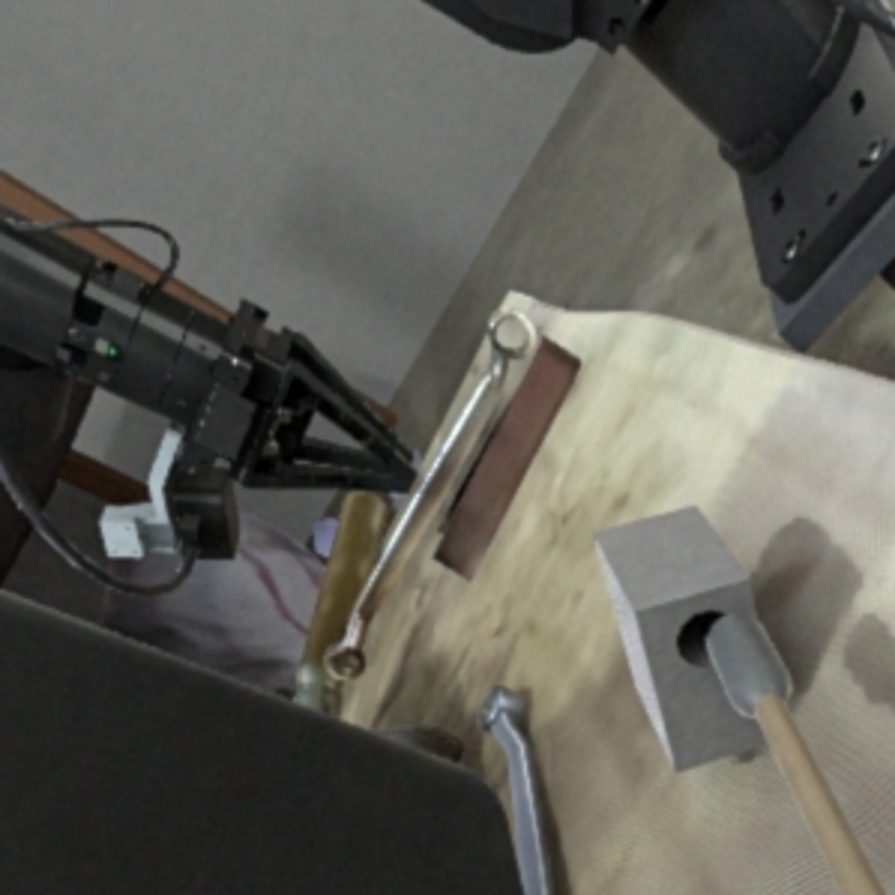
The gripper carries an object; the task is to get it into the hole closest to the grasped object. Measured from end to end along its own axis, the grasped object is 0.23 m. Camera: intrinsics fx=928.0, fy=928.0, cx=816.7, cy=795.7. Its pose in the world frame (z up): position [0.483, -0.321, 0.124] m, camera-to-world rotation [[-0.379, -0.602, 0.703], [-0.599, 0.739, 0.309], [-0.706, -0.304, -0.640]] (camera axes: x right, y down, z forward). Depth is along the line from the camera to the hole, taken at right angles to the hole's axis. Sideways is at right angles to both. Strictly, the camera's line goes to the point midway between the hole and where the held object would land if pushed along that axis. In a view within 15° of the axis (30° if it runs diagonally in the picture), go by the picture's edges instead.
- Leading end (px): [735, 639]
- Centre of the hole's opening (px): [707, 639]
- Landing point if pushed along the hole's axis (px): [721, 618]
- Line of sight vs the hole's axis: 34 deg
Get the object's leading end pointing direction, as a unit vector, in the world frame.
[1.00, -0.06, -0.03]
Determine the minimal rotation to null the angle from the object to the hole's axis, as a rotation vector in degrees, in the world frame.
[0, -2, 3]
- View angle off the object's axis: 35 deg
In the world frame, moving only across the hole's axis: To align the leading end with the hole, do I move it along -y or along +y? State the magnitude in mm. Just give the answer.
6 mm +y
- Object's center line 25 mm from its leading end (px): [765, 699]
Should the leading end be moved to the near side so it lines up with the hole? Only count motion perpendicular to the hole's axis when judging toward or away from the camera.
No
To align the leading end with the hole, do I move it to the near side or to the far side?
Far side
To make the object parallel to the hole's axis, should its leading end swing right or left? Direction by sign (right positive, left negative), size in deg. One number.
-4
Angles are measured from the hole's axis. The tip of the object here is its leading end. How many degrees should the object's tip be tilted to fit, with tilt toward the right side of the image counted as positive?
-4°
